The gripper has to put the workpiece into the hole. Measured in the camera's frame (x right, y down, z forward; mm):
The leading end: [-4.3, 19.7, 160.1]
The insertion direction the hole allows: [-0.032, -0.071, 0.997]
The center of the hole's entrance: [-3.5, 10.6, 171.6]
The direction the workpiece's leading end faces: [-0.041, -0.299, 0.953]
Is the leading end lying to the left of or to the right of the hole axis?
Left

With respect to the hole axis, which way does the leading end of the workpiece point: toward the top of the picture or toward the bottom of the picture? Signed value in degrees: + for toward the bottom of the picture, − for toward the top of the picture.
-13.3

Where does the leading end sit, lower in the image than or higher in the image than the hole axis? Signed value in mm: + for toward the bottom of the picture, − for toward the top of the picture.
8.2

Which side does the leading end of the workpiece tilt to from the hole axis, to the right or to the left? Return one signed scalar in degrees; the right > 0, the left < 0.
-0.5
